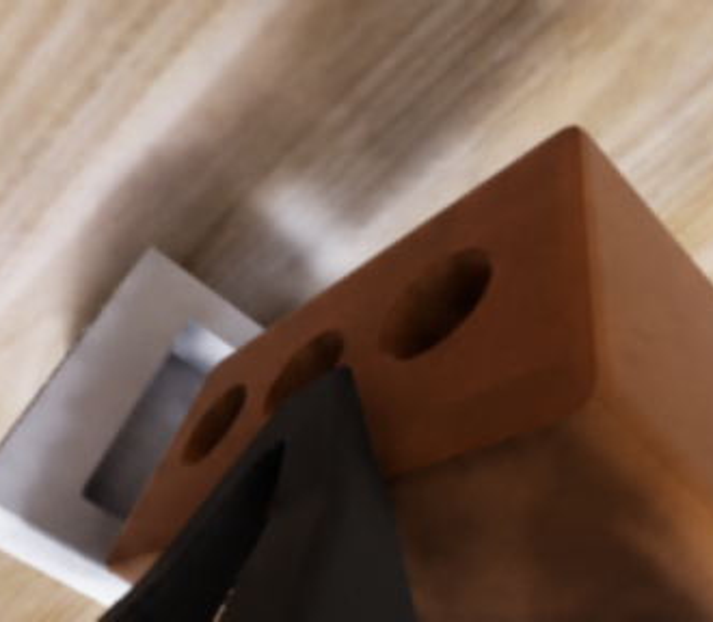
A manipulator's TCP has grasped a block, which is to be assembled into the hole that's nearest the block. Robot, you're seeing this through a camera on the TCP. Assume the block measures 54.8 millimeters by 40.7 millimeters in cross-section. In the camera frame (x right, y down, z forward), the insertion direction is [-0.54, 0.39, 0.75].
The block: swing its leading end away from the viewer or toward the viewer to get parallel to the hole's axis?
Away
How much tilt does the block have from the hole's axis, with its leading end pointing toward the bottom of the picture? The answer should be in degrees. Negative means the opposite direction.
0.6
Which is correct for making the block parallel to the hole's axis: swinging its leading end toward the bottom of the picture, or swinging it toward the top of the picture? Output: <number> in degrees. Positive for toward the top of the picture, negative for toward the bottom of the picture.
0.6
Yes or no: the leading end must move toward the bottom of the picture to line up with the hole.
No
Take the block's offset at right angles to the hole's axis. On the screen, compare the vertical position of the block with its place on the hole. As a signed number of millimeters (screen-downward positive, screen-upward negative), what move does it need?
-16.2 mm
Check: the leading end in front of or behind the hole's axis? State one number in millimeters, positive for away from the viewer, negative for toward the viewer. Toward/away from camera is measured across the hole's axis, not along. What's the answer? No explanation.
-7.9
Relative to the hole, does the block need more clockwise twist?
No.
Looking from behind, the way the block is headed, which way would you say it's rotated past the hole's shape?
Clockwise.
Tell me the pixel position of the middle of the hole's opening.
x=206, y=439
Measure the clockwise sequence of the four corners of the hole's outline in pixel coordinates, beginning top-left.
x=188, y=316, x=302, y=397, x=226, y=582, x=78, y=495
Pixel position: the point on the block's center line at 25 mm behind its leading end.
x=296, y=476
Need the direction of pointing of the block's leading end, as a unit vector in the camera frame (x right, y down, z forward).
[-0.61, 0.42, 0.67]
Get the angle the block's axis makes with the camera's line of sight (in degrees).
34.8
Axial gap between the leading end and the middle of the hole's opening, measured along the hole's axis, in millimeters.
14.6 mm
